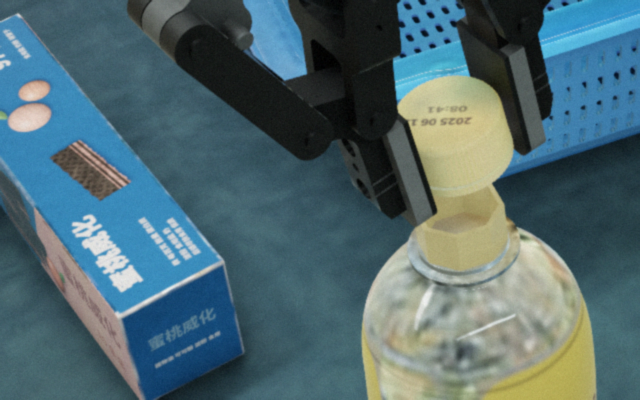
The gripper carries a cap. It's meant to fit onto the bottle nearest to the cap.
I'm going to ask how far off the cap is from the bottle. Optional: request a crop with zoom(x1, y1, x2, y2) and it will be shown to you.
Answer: zoom(340, 0, 600, 260)
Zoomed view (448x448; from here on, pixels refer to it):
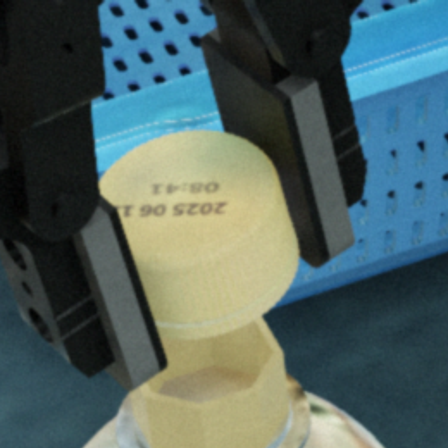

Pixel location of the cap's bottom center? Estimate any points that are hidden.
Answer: [202, 268]

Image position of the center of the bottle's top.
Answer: [203, 355]

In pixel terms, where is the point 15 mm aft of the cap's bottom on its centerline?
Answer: [183, 201]

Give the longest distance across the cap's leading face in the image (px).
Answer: 196 px

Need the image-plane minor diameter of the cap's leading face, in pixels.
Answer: 136 px

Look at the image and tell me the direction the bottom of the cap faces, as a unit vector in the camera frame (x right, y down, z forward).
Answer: [0.25, 0.67, 0.70]

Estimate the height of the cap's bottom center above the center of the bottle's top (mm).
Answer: 20.3 mm

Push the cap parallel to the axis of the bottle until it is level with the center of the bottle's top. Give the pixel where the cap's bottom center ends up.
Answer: [215, 362]

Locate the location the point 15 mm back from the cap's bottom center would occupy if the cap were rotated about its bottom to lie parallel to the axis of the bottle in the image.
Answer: [193, 195]

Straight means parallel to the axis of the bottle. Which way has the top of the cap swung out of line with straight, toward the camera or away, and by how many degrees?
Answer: Toward the camera, 3°

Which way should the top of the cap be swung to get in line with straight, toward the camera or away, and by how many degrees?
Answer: Away from the camera, 3°

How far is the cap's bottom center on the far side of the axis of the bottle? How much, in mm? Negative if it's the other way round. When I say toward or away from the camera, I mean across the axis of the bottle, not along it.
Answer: -2.2
